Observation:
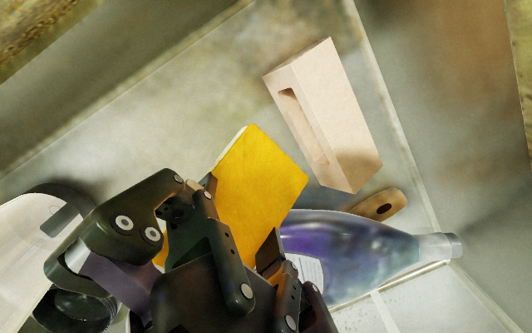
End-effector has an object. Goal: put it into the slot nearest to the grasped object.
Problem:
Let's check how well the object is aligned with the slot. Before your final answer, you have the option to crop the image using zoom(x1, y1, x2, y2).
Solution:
zoom(190, 60, 380, 250)
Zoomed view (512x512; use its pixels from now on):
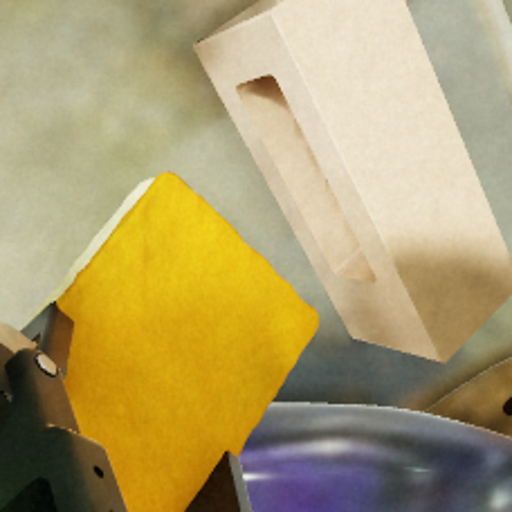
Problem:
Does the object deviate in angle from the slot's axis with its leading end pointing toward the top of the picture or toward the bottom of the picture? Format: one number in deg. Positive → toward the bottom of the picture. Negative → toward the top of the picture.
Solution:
-14.2
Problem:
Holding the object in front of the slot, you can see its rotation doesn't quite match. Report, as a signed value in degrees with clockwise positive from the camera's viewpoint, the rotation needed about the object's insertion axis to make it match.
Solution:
+4.5 degrees
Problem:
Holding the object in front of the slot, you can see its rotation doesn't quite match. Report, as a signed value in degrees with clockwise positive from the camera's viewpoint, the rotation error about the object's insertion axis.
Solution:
-4.5 degrees
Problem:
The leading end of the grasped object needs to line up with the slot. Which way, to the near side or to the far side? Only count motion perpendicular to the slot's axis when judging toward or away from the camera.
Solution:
Near side
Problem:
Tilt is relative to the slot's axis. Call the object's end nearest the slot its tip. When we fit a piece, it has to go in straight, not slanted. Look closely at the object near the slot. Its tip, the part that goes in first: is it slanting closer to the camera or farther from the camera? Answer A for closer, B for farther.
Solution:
B
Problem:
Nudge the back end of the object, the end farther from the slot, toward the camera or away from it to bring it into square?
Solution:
Away from it
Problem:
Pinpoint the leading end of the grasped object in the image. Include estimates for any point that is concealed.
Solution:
[238, 247]
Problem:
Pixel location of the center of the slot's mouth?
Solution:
[307, 185]
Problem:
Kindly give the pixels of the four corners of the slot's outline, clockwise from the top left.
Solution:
[232, 85], [272, 72], [379, 282], [335, 276]
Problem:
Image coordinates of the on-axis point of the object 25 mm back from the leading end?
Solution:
[193, 310]
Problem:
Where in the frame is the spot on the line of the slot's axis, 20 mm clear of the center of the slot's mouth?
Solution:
[260, 223]
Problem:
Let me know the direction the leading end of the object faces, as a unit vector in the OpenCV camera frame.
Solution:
[0.55, -0.77, 0.33]
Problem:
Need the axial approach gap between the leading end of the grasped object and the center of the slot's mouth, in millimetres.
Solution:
25.6 mm
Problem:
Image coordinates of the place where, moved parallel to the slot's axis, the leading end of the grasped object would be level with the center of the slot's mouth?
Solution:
[296, 200]
